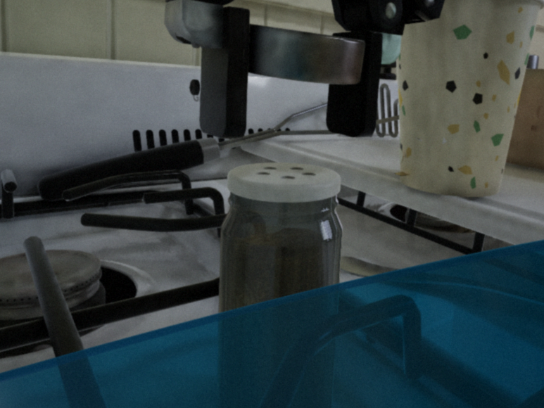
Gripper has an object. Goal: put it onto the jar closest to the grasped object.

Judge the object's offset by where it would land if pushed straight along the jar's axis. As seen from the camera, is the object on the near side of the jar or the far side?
near
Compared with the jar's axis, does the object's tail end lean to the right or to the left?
Right
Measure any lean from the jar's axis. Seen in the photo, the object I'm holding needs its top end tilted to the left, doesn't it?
Yes
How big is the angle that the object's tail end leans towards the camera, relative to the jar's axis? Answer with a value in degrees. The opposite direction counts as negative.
6
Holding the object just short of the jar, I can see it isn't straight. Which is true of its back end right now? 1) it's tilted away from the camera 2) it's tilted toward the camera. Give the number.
2
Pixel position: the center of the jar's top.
(285, 172)
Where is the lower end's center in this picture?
(295, 73)
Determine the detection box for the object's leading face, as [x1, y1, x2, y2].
[227, 63, 359, 85]
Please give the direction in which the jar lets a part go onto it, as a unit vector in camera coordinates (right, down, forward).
[-0.06, 0.99, 0.14]
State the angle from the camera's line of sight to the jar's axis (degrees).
78°
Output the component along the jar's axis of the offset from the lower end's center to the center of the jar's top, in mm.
34.4 mm
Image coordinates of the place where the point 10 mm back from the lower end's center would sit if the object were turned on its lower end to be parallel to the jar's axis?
(296, 43)
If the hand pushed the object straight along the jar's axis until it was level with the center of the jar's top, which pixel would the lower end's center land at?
(290, 174)
